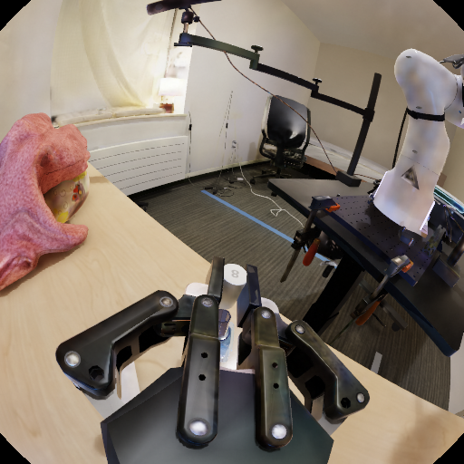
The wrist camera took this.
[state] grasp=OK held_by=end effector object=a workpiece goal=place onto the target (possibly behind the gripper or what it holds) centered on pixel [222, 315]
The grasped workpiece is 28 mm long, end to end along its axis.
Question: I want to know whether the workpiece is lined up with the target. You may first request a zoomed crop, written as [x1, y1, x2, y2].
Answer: [180, 230, 280, 330]
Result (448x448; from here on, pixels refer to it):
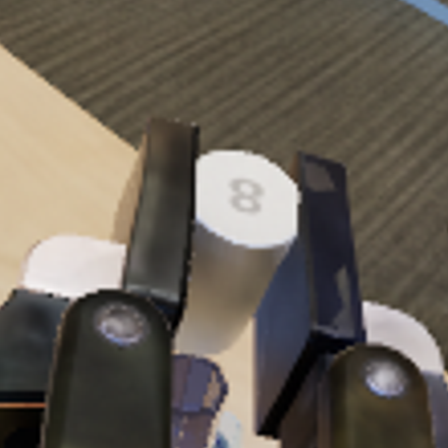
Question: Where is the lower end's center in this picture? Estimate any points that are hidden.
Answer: [191, 307]
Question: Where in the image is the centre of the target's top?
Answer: [188, 384]
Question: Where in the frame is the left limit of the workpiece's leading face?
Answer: [136, 290]
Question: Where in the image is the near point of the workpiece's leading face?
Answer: [180, 354]
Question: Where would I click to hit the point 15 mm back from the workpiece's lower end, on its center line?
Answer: [219, 251]
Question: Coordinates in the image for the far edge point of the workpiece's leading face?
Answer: [201, 264]
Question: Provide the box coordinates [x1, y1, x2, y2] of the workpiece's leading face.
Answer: [134, 261, 246, 357]
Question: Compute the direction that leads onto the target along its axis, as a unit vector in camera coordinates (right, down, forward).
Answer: [-0.16, 0.81, 0.57]
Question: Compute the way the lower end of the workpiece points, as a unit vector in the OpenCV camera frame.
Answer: [-0.30, 0.76, 0.58]
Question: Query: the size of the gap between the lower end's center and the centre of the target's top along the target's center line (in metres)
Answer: 0.016
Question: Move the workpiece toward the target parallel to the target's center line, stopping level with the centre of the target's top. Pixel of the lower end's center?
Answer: [179, 364]
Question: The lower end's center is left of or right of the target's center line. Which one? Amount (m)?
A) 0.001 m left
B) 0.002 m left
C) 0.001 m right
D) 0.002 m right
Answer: B
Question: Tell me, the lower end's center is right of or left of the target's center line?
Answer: Left
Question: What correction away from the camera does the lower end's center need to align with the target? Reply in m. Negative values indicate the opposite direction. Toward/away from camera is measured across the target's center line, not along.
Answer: -0.004
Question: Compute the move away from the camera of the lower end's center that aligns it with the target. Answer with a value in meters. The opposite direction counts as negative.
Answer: -0.004
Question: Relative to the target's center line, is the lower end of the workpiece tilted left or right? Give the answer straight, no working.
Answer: Left
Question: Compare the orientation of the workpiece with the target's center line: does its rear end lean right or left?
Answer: Right
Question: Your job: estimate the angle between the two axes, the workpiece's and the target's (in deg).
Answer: 9
